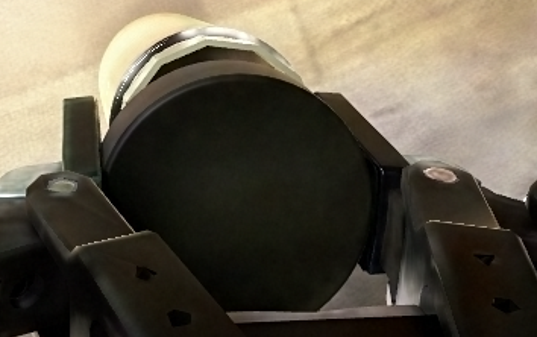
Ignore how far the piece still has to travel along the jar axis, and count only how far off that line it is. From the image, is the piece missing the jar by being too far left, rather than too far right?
Yes

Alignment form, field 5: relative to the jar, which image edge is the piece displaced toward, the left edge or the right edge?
Left edge

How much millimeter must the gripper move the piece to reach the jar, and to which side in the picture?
3 mm to the right

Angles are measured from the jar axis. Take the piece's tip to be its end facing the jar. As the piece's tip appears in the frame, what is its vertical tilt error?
Tip tilted up

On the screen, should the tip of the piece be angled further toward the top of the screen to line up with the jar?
No

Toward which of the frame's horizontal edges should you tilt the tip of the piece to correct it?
Toward the bottom edge

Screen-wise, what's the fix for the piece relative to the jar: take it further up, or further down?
Take it further up on the screen.
